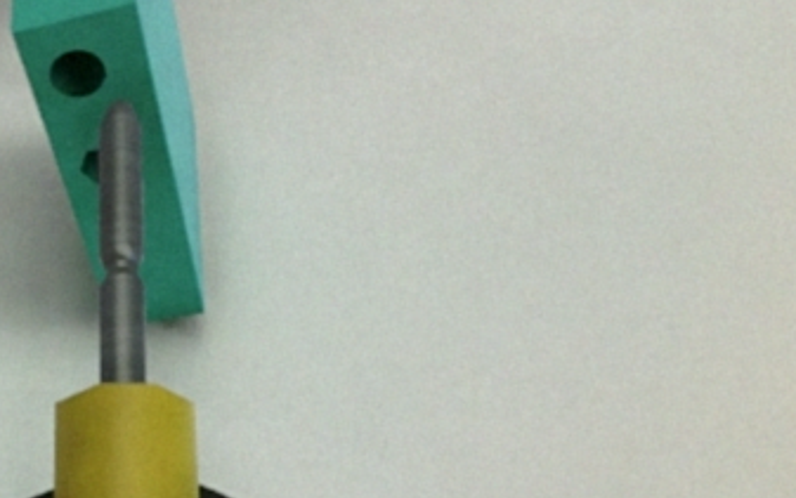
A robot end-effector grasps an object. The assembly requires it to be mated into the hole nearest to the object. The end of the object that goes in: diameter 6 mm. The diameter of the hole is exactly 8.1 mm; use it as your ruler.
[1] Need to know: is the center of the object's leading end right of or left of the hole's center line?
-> Right
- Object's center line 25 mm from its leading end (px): (121, 259)
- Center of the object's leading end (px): (119, 107)

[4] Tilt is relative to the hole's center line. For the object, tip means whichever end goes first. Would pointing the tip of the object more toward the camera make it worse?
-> Yes

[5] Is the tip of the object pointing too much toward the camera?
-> Yes
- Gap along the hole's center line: 7.2 mm

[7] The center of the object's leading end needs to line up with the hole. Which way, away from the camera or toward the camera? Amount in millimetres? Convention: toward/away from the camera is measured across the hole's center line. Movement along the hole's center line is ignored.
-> Away, 0.2 mm
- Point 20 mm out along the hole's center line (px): (75, 176)
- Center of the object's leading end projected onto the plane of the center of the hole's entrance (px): (119, 71)
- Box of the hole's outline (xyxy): [49, 50, 105, 97]
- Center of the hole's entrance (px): (77, 74)
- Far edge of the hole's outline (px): (77, 97)
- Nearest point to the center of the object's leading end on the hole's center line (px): (76, 109)
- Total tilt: 7°
